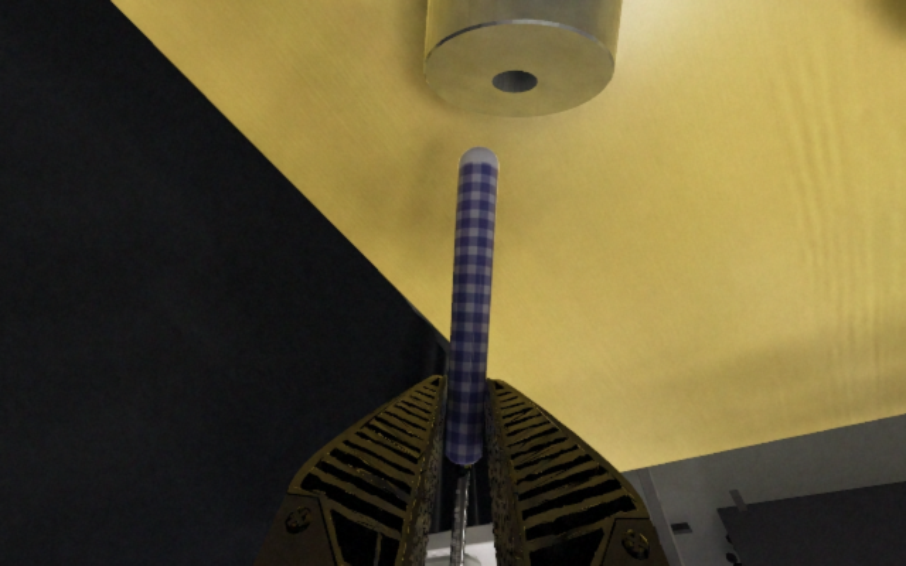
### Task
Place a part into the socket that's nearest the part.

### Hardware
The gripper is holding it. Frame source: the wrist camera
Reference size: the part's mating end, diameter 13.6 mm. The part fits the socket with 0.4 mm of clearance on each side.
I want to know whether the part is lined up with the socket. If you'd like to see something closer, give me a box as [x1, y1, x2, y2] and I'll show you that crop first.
[330, 20, 590, 280]
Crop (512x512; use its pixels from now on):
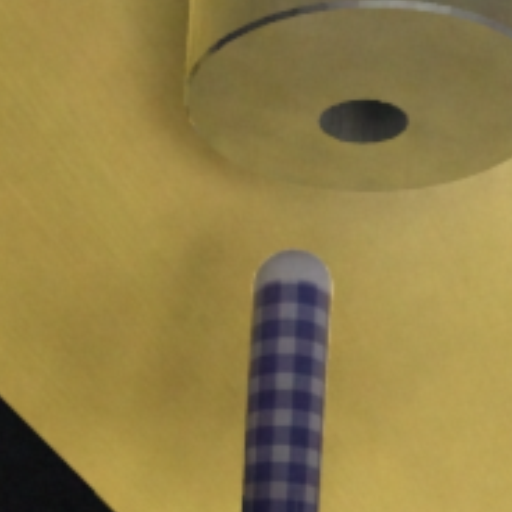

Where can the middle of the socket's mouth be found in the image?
(363, 122)

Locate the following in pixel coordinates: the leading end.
(293, 255)

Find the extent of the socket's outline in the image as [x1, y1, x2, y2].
[318, 99, 408, 143]

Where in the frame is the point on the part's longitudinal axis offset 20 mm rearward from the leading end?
(287, 367)

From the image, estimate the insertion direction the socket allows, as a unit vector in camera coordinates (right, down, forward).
[0.08, -0.99, -0.09]

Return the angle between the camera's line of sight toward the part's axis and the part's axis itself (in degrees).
60

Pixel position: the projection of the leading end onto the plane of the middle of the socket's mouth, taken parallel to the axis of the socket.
(304, 126)

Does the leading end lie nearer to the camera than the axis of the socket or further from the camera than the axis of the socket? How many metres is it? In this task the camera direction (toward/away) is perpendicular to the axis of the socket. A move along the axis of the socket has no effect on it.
0.0018 m further

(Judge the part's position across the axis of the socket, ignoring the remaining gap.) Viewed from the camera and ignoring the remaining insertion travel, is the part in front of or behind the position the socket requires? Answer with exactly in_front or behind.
behind

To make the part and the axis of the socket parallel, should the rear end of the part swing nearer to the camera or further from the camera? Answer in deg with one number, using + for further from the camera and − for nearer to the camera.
+14

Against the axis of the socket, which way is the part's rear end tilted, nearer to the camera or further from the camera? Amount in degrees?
14 degrees nearer

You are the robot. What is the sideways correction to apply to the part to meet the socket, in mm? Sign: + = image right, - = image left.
+9.6 mm
